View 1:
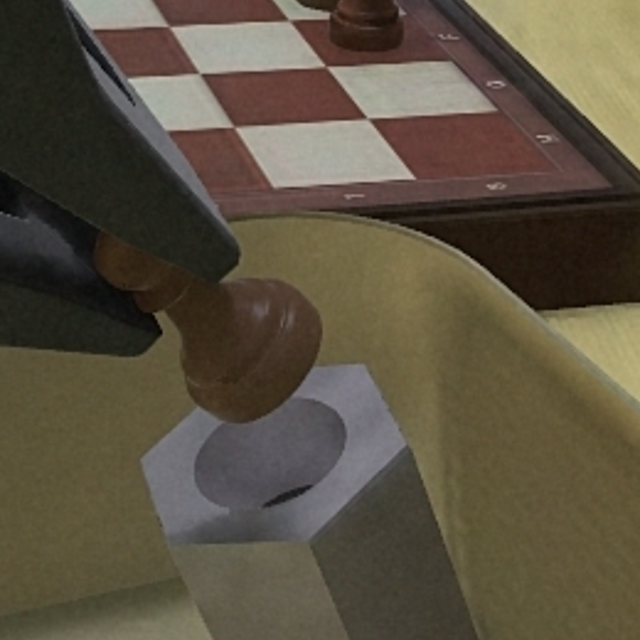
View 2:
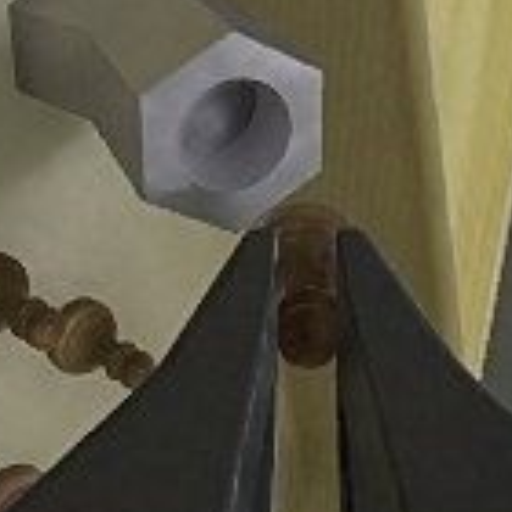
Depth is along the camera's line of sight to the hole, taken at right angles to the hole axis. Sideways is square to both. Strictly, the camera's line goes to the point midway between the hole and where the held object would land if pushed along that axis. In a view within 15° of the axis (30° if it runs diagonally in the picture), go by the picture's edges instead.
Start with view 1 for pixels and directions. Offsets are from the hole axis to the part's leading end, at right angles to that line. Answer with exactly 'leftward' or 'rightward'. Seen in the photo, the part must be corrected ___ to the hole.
leftward
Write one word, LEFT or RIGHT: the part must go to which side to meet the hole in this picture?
LEFT
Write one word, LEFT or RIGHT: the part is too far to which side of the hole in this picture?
RIGHT
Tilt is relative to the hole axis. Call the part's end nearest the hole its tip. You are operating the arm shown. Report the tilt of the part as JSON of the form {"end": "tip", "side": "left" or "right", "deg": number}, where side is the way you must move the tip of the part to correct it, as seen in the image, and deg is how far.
{"end": "tip", "side": "left", "deg": 23}
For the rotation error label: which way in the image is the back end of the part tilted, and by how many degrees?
Left, 23°
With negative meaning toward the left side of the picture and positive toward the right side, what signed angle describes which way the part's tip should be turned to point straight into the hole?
-23°
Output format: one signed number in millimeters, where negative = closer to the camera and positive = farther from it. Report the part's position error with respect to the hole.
-8.5
